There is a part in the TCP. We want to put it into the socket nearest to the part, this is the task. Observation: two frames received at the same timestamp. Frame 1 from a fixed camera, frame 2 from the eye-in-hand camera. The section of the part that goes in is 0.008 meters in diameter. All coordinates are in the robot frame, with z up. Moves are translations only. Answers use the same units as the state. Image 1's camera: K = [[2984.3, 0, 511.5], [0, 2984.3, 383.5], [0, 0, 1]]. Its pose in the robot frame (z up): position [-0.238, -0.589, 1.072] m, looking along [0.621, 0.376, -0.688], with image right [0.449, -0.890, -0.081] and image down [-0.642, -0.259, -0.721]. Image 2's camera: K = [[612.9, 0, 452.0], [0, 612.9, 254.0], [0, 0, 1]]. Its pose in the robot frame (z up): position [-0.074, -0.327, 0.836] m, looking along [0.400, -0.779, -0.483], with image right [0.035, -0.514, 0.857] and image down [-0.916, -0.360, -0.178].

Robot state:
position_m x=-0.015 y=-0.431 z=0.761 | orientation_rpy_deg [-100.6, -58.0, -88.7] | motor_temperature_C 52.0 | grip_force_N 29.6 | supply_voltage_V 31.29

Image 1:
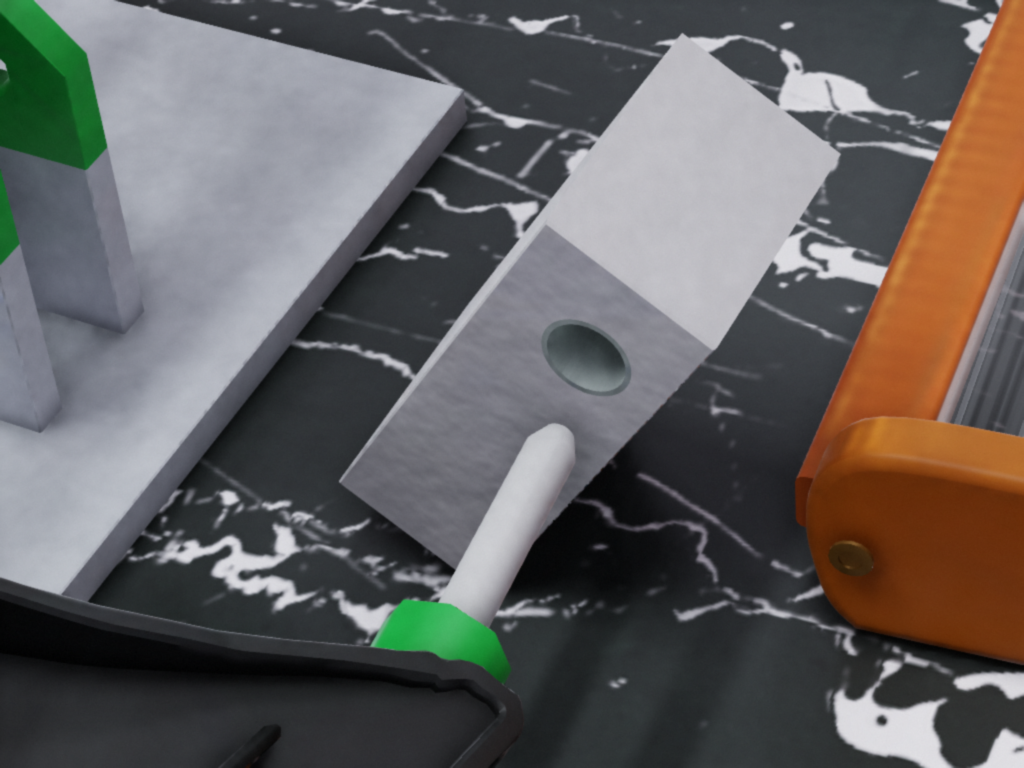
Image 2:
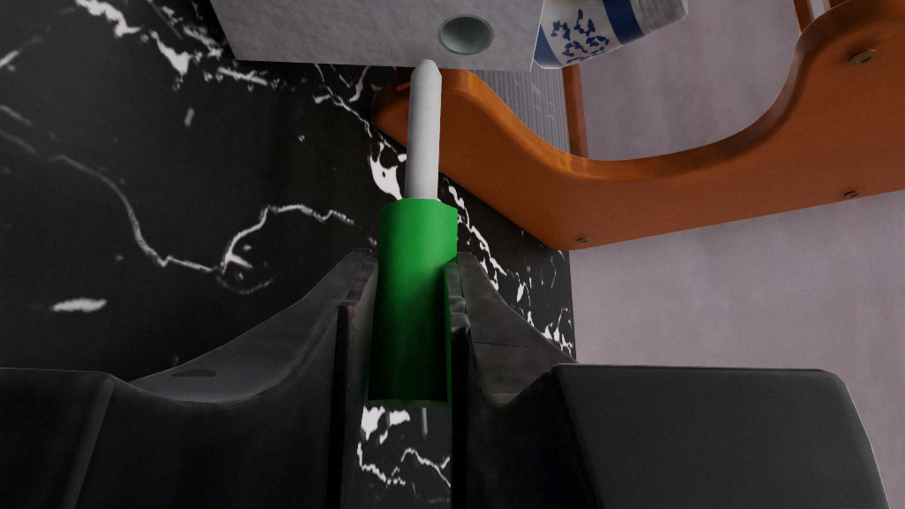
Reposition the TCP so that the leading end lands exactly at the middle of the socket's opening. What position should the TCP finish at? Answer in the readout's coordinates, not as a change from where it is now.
x=-0.009 y=-0.433 z=0.771
